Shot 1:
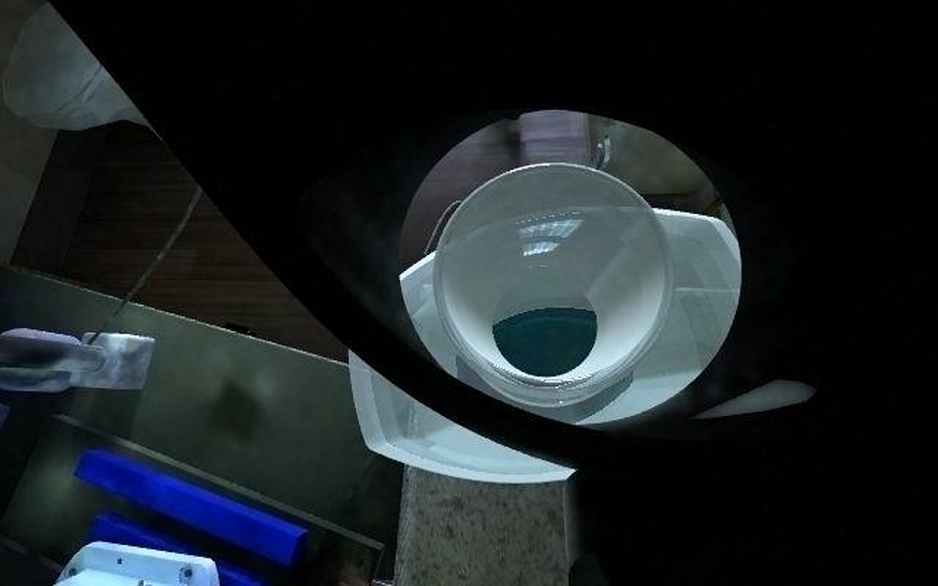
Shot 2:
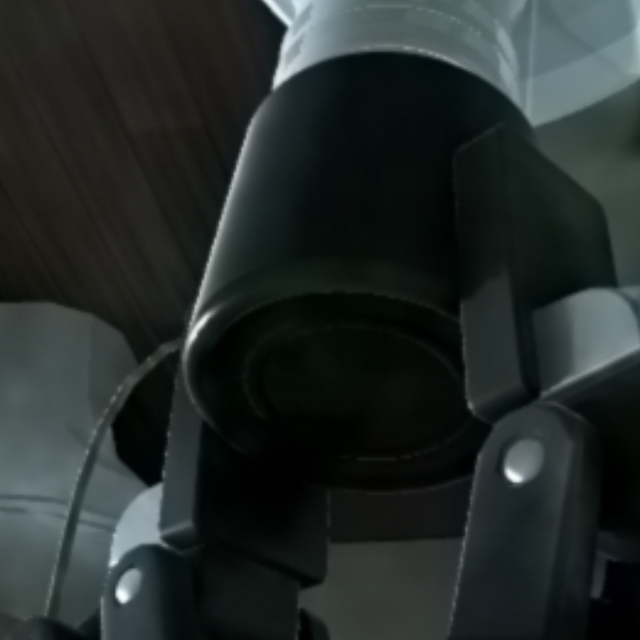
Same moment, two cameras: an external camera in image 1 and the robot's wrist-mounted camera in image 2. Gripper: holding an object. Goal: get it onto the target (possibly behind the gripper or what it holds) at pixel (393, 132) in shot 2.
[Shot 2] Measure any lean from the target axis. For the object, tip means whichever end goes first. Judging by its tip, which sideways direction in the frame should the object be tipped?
Left

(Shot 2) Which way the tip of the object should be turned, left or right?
It should be turned to the left.

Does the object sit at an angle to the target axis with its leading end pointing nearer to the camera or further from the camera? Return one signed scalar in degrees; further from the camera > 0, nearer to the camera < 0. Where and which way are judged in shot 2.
4

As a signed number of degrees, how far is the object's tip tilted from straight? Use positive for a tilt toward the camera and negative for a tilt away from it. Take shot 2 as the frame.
-4°

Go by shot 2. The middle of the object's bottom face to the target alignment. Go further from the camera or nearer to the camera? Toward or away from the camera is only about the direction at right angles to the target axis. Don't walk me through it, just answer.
further

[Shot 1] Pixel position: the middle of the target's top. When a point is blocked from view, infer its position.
[547, 267]

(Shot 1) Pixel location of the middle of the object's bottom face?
[560, 250]

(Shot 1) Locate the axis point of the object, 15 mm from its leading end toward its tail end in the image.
[583, 183]

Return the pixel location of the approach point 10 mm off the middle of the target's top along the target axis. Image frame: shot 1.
[549, 240]

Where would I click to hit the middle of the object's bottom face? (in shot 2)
[393, 170]

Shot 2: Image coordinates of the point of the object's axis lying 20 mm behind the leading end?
[378, 272]

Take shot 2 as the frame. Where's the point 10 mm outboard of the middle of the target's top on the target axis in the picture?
[388, 181]

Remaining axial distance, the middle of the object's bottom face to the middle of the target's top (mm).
9.3 mm

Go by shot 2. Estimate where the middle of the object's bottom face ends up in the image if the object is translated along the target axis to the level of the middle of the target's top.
[397, 125]

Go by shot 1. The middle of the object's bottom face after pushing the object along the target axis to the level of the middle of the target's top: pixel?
[557, 273]
